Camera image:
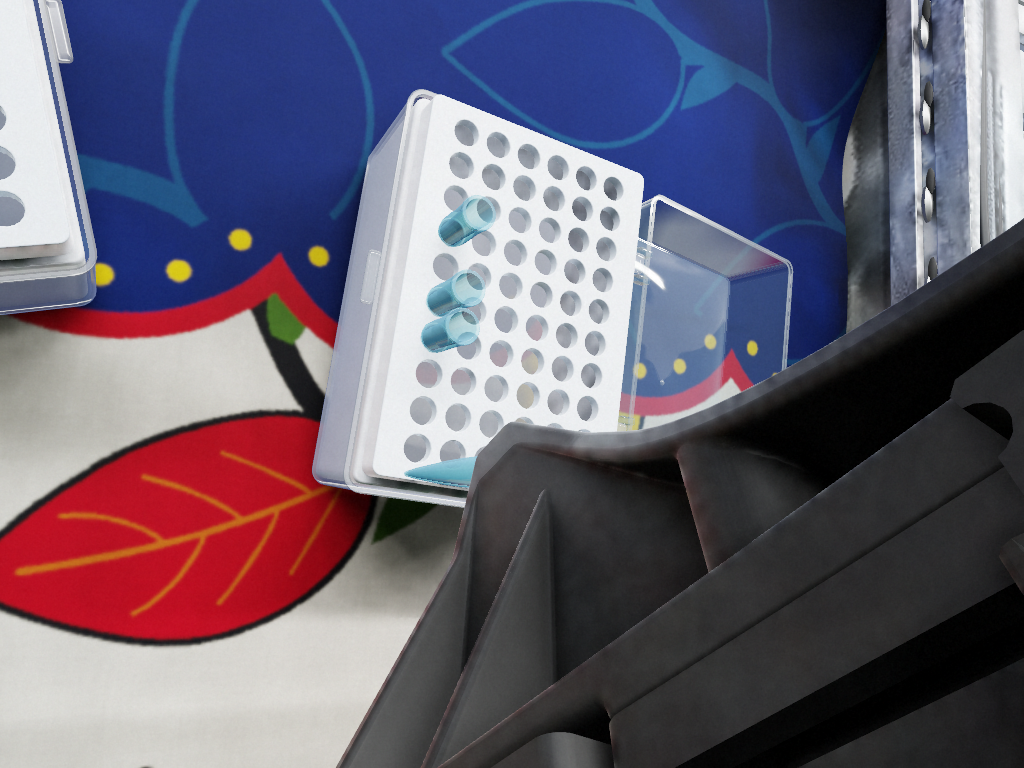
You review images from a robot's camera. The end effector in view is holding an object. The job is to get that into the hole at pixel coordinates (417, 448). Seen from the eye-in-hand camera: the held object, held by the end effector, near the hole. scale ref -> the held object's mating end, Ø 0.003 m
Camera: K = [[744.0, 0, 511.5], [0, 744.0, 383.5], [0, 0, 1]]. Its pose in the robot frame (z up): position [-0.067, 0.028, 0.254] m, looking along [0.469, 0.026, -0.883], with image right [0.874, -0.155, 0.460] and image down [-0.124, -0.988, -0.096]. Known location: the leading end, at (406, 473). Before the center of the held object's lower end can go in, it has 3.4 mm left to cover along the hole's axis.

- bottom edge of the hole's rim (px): (417, 463)
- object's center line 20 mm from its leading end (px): (435, 473)
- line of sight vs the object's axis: 19.9 deg
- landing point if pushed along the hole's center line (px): (402, 473)
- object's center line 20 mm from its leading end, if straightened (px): (434, 474)

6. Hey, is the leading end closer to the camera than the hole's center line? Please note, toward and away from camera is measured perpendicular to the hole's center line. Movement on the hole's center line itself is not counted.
yes

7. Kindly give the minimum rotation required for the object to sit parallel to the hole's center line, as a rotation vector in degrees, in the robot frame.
[1, -1, 0]

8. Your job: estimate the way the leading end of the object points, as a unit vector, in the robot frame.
[-0.01, -0.02, -1.00]

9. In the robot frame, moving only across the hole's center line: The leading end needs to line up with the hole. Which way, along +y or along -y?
+y

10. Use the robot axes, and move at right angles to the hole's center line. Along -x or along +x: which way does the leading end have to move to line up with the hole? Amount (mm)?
5.4 mm +x

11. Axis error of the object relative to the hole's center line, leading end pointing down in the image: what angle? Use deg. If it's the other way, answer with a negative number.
1.0

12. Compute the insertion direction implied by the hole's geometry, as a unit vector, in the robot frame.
[0.00, 0.00, -1.00]
